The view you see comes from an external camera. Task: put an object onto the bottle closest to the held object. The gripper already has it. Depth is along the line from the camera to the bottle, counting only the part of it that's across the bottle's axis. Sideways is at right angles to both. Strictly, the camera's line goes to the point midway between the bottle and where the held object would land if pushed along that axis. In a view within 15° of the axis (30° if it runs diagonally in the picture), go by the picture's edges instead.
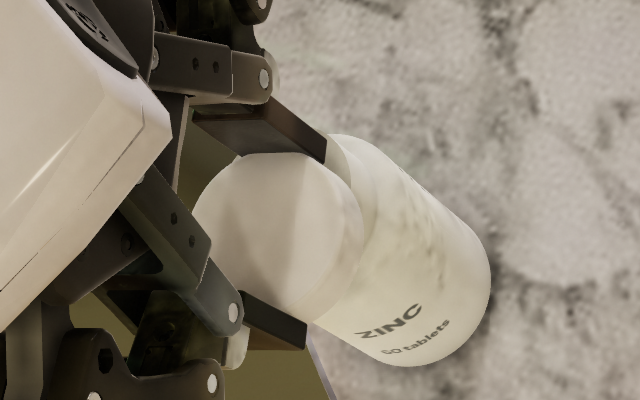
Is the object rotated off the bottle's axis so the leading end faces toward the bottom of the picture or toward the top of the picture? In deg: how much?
up, 0.4°
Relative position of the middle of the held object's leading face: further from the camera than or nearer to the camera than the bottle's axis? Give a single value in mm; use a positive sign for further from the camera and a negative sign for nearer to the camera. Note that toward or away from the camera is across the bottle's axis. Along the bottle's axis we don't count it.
-12
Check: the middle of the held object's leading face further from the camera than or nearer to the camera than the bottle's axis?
nearer
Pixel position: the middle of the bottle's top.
(283, 194)
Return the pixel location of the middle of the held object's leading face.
(284, 246)
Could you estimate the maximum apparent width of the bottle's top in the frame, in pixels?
149 px
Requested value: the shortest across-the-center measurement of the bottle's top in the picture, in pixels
124 px
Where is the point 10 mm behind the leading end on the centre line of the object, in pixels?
(266, 235)
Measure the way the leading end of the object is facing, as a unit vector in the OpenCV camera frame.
[0.44, 0.31, 0.84]
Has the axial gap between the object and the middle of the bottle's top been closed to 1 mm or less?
no
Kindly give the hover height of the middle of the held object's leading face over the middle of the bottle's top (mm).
5 mm
